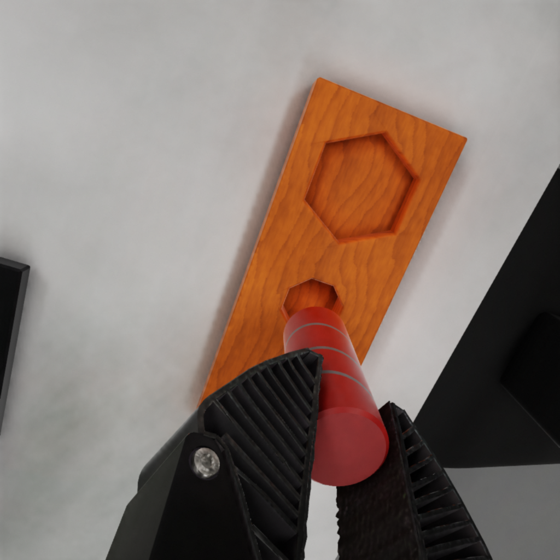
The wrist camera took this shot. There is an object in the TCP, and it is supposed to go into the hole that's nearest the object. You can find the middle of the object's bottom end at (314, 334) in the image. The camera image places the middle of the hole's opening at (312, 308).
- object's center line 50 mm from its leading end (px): (333, 415)
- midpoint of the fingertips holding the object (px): (329, 405)
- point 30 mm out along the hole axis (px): (320, 337)
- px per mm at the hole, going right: 2.2
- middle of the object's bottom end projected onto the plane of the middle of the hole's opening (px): (306, 305)

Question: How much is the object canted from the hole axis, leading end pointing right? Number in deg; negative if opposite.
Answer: 1

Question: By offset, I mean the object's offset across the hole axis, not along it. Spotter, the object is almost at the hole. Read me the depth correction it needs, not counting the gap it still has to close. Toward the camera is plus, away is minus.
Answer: -2.0 mm

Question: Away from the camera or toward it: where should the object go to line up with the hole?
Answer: Away from it
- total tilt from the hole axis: 1°
